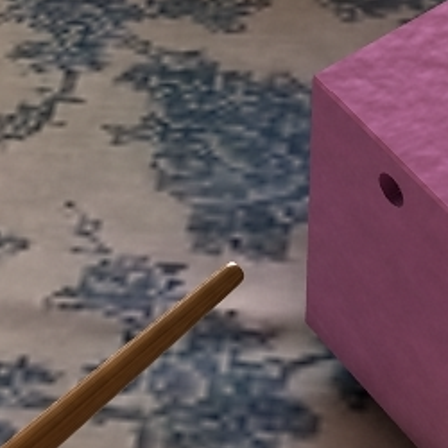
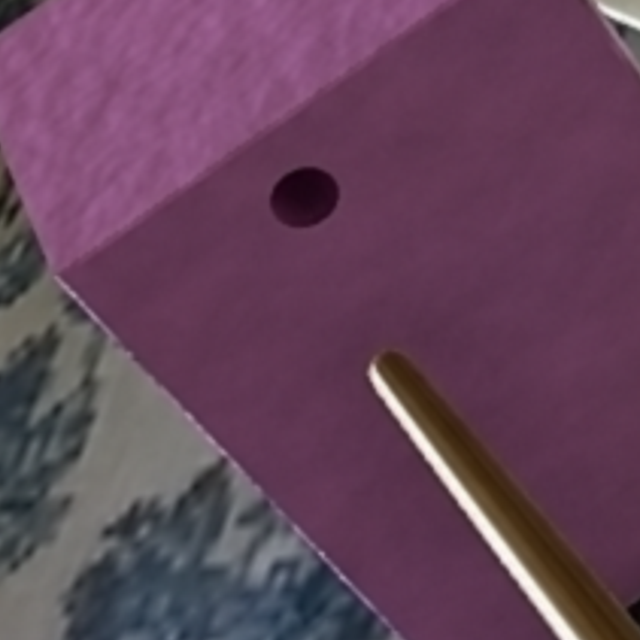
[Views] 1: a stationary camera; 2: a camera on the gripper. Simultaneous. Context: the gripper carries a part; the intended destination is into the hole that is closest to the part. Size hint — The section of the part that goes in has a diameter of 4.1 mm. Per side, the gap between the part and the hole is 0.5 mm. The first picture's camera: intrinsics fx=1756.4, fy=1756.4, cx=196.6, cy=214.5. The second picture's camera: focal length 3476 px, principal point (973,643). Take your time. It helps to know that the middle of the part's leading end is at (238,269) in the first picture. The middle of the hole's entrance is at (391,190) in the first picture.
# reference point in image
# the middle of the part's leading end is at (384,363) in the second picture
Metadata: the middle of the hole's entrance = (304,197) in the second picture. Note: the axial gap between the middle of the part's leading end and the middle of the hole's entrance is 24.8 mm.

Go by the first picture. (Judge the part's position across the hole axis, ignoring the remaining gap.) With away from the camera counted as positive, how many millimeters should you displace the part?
3 mm
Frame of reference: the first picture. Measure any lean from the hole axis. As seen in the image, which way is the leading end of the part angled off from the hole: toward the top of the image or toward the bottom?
top
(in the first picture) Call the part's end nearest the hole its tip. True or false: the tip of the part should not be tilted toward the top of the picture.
True
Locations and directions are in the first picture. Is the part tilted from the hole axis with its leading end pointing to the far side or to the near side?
near side
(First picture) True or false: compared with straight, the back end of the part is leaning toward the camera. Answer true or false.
false
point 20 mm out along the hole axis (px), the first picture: (268,263)
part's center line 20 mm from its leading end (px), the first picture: (118,371)
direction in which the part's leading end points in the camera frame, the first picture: [0.74, -0.61, 0.28]
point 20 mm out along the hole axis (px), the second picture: (384,352)
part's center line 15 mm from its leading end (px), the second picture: (487,493)
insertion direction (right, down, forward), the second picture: [-0.40, -0.62, 0.67]
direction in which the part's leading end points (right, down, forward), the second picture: [-0.54, -0.61, 0.58]
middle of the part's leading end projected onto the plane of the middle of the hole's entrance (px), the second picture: (284,169)
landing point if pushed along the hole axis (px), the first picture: (393,177)
